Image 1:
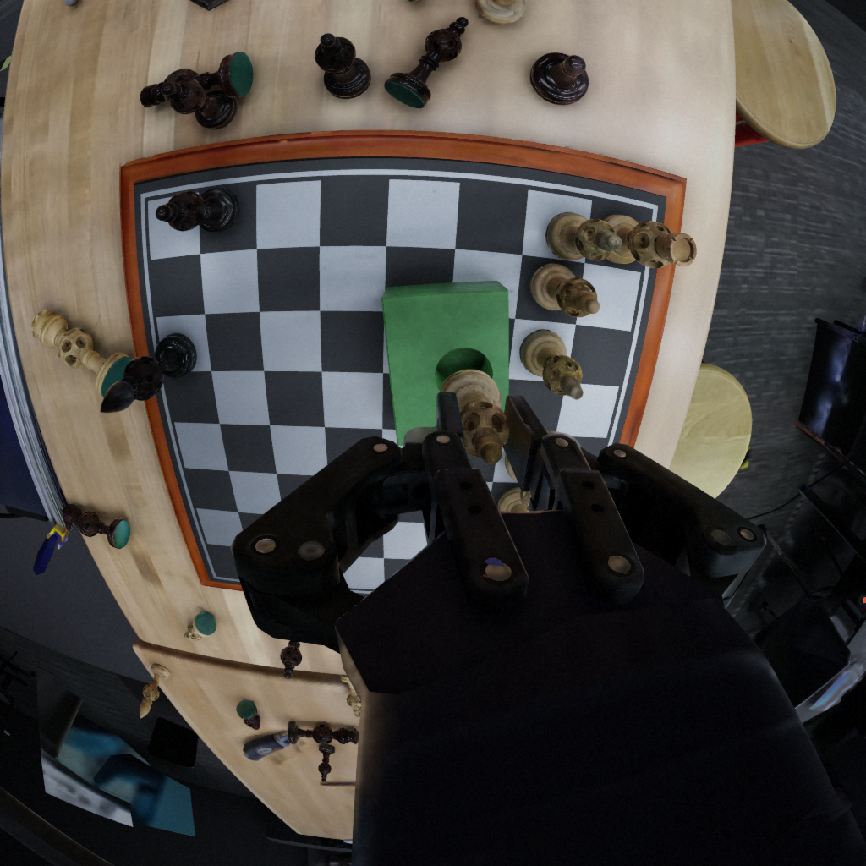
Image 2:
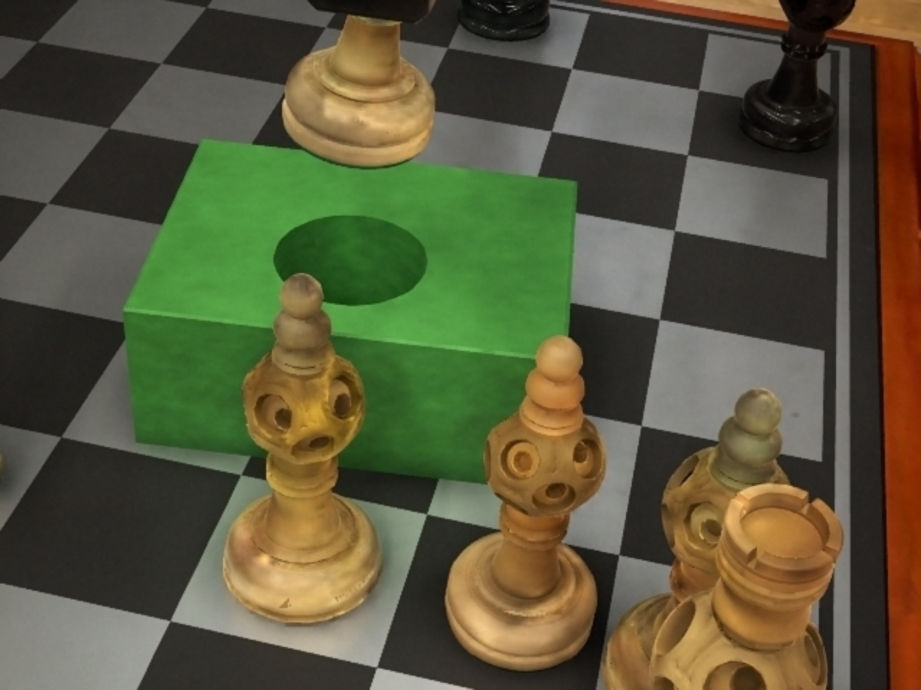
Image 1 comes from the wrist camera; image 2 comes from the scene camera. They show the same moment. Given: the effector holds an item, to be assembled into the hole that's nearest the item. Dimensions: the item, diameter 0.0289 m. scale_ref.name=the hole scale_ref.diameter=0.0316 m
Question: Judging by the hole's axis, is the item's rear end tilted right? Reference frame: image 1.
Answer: Yes
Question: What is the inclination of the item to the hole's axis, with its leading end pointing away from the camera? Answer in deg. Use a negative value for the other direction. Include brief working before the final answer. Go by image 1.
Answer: If it were straight, the item would be seen about 24° from end-on
It's seen about 18° from end-on
Its rear end leans 24 - 18 = 6° toward the camera, so its leading end points away from the camera
Final answer: +6
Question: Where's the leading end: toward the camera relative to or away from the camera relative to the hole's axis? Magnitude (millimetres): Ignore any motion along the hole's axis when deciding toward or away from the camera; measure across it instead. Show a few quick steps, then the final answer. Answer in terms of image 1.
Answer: Image 1: leading end at x=468, y=397, hole at x=463, y=375
Image 2: leading end at x=355, y=128, hole at x=351, y=258
Let g be the gap along the axis, d the offset away from image 1's camera, and s the offset to the right in image 1
s ≈ -0.5 mm
In image 1 it looks 10.7 mm out along the axis: 0.36 g + 0.93 d = 10.7
In image 2 it looks 25.1 mm out along the axis: 0.81 g - 0.04 d - 0.59 s = 25.1
Solving: g = 30.6 mm, d = -0.3 mm
Final answer: Toward, 0.3 mm
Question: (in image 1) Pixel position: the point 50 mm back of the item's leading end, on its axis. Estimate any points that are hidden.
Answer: x=483, y=436
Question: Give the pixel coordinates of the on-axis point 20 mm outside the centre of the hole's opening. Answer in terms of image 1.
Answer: x=467, y=389
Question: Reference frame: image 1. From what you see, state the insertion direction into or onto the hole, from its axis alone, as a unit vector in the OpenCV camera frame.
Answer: [-0.02, -0.47, 0.88]
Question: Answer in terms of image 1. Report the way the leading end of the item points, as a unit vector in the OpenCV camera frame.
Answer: [-0.03, -0.36, 0.93]
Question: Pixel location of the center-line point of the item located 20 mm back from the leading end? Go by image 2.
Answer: x=369, y=36
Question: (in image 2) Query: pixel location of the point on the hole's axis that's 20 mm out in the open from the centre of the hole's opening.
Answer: x=353, y=176
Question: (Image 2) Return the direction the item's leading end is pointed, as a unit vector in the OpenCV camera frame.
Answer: [-0.18, 0.74, 0.64]
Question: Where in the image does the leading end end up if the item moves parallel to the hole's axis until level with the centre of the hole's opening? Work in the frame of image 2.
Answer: x=351, y=257
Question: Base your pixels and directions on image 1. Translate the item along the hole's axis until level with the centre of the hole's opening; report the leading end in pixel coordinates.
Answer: x=463, y=375
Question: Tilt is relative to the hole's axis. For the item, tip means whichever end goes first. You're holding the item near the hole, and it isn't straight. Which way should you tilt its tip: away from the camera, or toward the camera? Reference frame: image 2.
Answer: toward
